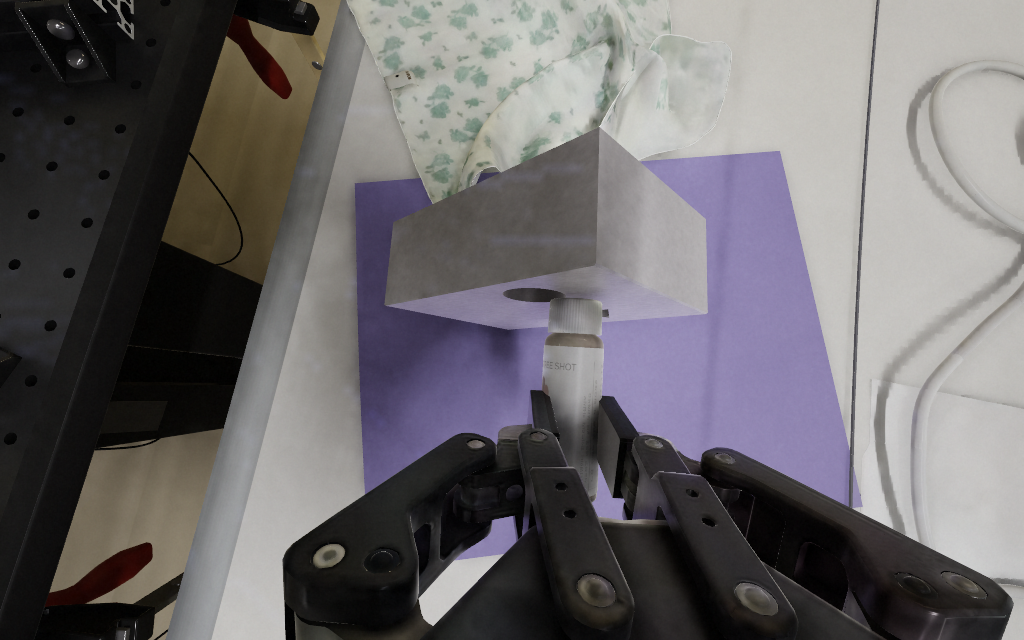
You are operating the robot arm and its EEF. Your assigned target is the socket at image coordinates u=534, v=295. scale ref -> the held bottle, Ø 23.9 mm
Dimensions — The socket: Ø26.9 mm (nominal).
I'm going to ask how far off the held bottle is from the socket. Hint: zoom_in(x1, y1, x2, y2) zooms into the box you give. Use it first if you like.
zoom_in(430, 260, 720, 550)
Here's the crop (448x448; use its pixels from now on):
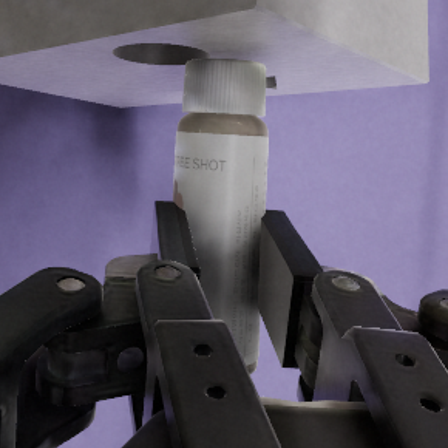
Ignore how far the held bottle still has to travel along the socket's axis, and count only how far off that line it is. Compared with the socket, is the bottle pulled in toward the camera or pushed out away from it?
Pulled in
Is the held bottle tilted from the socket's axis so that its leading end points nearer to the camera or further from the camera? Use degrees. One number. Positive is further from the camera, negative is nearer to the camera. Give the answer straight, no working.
-6.0
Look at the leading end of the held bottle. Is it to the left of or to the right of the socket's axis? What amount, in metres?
0.0173 m right
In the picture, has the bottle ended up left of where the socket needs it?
No
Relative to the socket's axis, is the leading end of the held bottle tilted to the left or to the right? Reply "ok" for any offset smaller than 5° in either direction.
ok
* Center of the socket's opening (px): [160, 55]
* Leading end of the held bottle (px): [225, 62]
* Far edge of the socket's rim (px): [162, 65]
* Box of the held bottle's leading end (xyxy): [185, 57, 266, 67]
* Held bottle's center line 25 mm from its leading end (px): [220, 158]
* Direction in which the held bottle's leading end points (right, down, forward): [0.06, -1.00, 0.05]
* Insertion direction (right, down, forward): [0.06, -0.99, 0.16]
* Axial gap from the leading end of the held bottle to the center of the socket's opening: 0.0027 m
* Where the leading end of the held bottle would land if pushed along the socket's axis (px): [225, 52]
